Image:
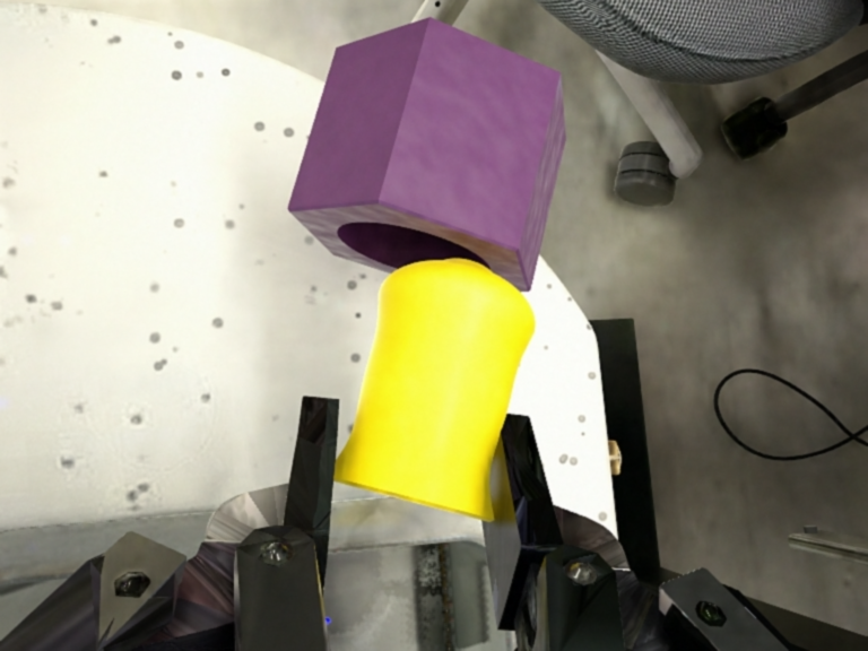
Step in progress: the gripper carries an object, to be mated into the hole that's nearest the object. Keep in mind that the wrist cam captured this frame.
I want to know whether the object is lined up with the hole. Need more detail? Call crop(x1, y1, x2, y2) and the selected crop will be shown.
crop(290, 181, 760, 651)
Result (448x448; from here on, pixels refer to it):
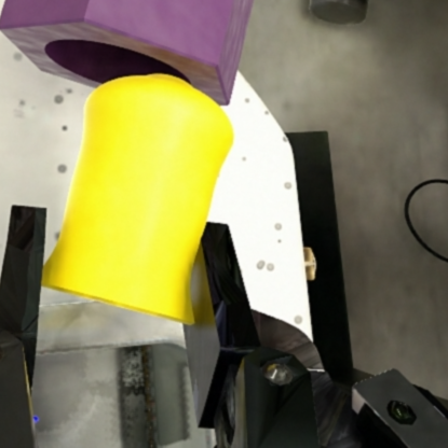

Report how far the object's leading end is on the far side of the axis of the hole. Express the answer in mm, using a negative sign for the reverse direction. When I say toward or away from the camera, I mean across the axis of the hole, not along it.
-9.4

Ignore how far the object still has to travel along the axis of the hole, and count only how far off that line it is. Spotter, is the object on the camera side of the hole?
Yes

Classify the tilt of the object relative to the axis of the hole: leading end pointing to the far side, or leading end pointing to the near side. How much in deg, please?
3° to the far side

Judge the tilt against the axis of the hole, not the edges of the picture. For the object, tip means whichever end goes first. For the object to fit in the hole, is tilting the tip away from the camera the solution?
No
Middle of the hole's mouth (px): (117, 69)
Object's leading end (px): (170, 80)
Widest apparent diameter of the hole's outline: 151 px
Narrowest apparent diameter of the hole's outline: 40 px
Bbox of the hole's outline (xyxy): [45, 39, 190, 95]
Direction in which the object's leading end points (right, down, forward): [0.25, -0.94, 0.23]
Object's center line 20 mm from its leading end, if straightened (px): (147, 167)
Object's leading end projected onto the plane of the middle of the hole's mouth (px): (172, 71)
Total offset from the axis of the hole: 15.3 mm
